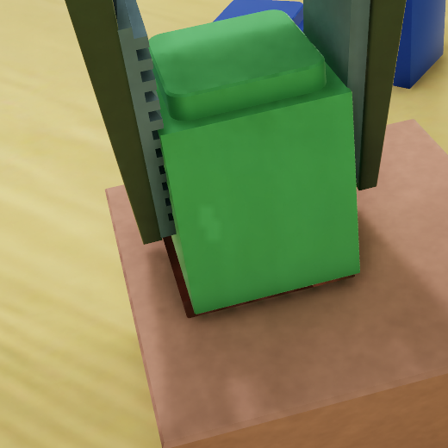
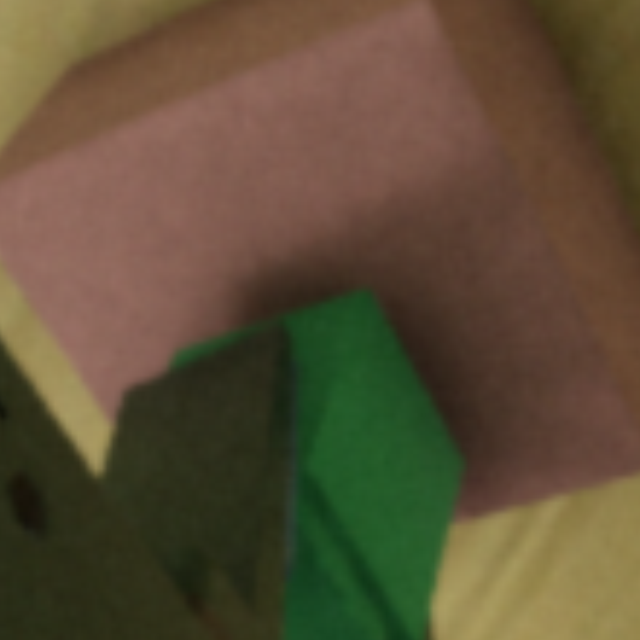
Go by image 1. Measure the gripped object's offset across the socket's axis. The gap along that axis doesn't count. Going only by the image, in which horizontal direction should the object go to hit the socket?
Leftward
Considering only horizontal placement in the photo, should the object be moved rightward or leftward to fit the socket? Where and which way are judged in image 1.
It should be moved leftward.
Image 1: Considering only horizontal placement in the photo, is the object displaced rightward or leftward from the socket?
It's displaced rightward.
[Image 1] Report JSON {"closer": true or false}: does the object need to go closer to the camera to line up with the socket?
{"closer": false}
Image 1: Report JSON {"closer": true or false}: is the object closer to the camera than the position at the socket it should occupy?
{"closer": true}
